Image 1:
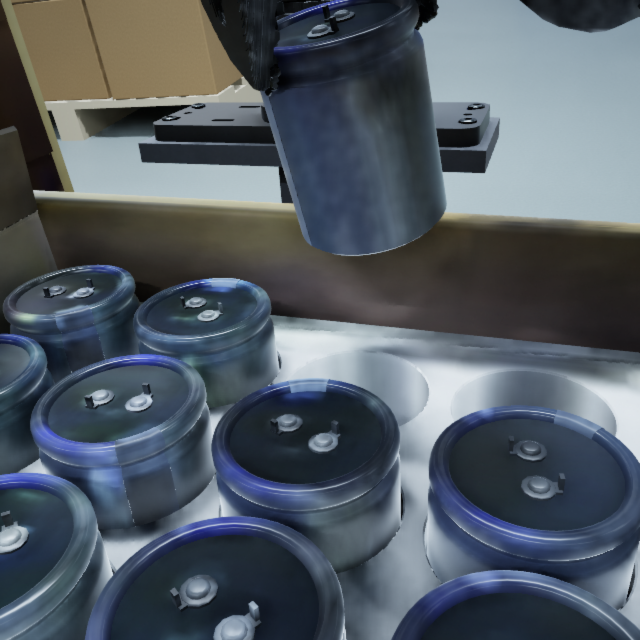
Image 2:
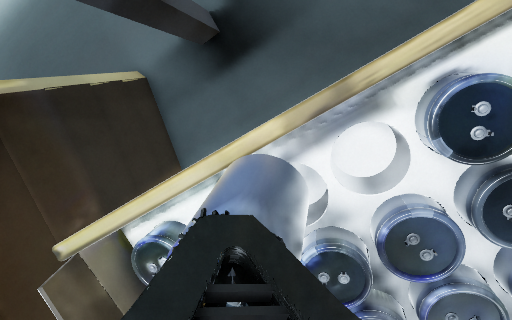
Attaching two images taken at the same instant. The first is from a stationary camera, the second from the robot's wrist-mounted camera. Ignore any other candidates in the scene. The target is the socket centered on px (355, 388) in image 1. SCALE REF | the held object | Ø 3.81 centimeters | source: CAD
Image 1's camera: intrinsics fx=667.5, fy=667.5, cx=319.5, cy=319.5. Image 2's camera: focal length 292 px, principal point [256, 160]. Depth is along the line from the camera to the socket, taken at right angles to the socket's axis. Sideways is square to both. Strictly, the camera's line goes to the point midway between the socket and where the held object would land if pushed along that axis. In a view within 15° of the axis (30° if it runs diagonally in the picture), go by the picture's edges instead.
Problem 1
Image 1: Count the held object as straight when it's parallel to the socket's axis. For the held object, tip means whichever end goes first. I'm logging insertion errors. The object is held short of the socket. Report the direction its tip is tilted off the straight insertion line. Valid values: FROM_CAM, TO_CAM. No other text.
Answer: FROM_CAM
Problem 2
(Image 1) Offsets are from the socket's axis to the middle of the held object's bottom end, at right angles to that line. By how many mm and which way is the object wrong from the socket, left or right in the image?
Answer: 6.3 mm right
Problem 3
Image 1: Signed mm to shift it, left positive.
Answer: 6.3 mm
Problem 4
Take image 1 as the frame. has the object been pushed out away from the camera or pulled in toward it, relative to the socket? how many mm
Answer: pushed out away from the camera, 16.8 mm
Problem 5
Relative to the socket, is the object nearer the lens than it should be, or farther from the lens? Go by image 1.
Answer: Farther
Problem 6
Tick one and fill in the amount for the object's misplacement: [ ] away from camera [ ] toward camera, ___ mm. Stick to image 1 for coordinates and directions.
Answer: Away from camera, 16.8 mm
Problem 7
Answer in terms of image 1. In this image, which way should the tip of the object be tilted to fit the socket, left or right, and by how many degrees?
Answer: Left, 10 degrees
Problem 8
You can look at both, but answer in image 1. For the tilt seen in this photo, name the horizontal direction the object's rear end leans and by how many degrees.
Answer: Left, 10°
